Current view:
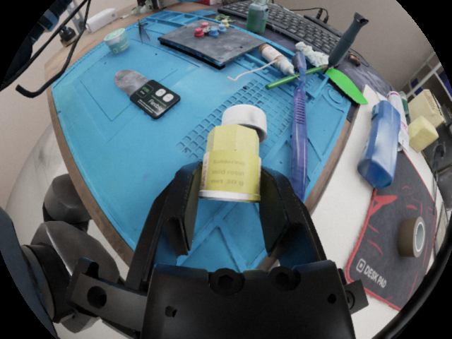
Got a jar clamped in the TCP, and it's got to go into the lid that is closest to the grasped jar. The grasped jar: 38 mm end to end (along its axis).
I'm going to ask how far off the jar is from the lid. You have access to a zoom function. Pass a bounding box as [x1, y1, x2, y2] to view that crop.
[150, 40, 340, 230]
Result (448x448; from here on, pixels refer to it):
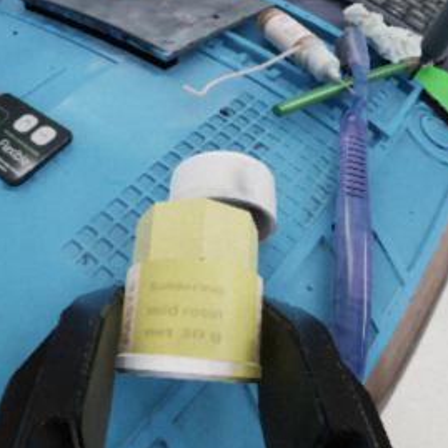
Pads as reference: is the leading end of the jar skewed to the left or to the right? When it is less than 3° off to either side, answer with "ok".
ok
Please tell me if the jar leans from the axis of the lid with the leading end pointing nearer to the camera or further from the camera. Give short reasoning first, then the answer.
If it were straight, the jar would be seen about 61° from end-on
It's seen about 67° from end-on
Its back end leans 67 - 61 = 6° further from the camera, so its leading end points nearer to the camera
Final answer: Nearer
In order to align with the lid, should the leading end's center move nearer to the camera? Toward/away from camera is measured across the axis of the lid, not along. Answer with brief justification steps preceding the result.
Leading end at (198, 225), lid at (221, 226)
Gap along the axis ≈ 11.6 mm
Pushed straight in, it lands at (200, 187)
Its miss has a component of 38.2 px nearer to the camera
Scale that way ≈ 1.79 px/mm
Offset = 38.2 / 1.79 = 21.3 mm
Final answer: No
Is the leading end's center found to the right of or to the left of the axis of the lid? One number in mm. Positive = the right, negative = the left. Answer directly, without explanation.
-6.4
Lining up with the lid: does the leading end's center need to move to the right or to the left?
Right
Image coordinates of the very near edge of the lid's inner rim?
(224, 199)
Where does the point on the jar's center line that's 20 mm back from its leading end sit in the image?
(193, 302)
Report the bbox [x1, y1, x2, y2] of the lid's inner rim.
[170, 199, 272, 249]
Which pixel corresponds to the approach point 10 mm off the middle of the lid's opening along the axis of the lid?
(220, 255)
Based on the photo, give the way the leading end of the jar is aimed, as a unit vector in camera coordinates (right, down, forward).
[0.08, -0.98, 0.19]
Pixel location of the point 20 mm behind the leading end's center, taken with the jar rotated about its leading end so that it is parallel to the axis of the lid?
(193, 300)
